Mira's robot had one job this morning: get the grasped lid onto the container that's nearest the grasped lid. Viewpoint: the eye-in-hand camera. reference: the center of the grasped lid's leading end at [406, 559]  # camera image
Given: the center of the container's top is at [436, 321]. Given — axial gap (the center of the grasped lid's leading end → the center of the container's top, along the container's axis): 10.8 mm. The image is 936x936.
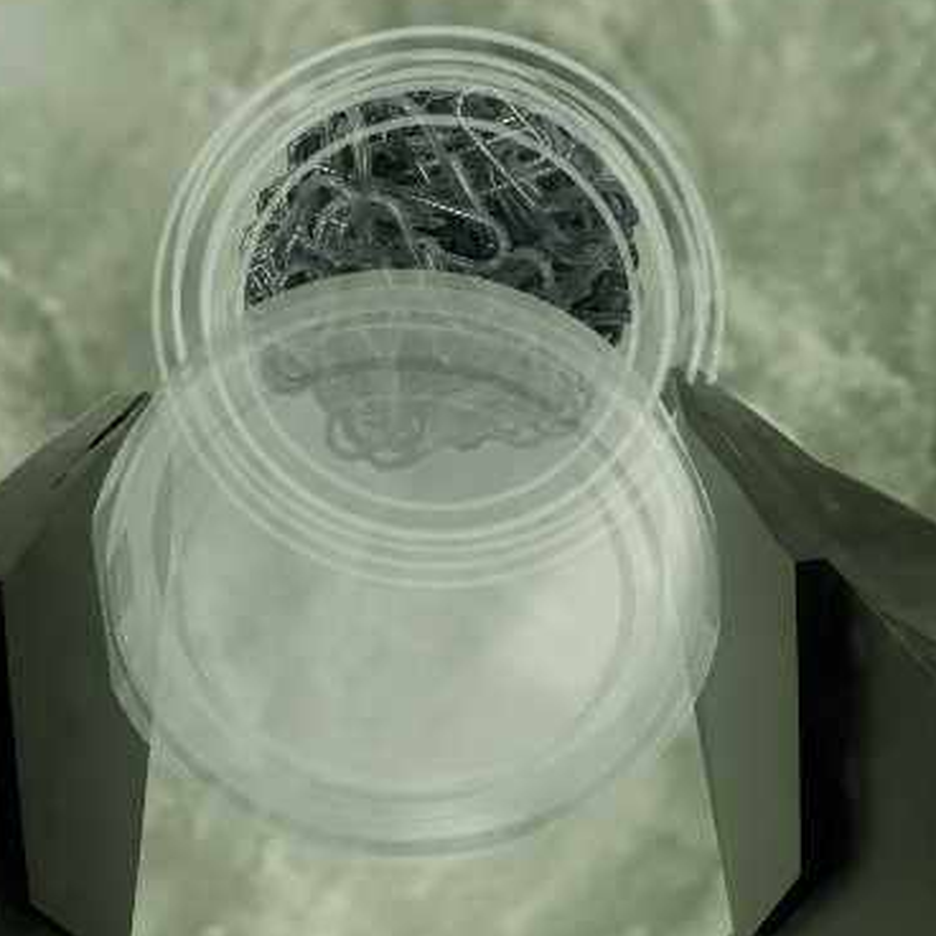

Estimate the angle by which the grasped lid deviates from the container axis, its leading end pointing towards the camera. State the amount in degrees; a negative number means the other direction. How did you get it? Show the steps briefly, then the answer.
Leading end at [406, 559]
10 mm back along its center line: [402, 606]
If it were straight, that would be at [401, 600]
The difference has a component of 5.3 px away from the camera
At about 9.91 px/mm, that's 5.3 / 9.91 = 0.5 mm
Its back end leans asin(0.5 / 10) = 3° that way, so its leading end points towards the camera
Answer: 3
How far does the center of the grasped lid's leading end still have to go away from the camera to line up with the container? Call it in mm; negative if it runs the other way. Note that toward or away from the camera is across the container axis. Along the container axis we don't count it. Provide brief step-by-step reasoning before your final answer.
Leading end at [406, 559], container at [436, 321]
Gap along the axis ≈ 10.8 mm
Pushed straight on, it lands at [411, 521]
Its miss has a component of 202.0 px away from the camera
Scale that way ≈ 9.25 px/mm
Offset = 202.0 / 9.25 = 21.8 mm
Answer: -21.8
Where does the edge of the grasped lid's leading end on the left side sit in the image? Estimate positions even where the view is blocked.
[114, 522]
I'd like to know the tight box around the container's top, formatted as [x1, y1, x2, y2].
[202, 82, 673, 543]
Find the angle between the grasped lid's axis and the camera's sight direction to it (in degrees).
26°
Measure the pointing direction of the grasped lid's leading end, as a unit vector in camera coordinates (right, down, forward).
[0.00, -0.33, 0.94]
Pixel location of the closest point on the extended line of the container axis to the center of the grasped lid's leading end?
[433, 344]
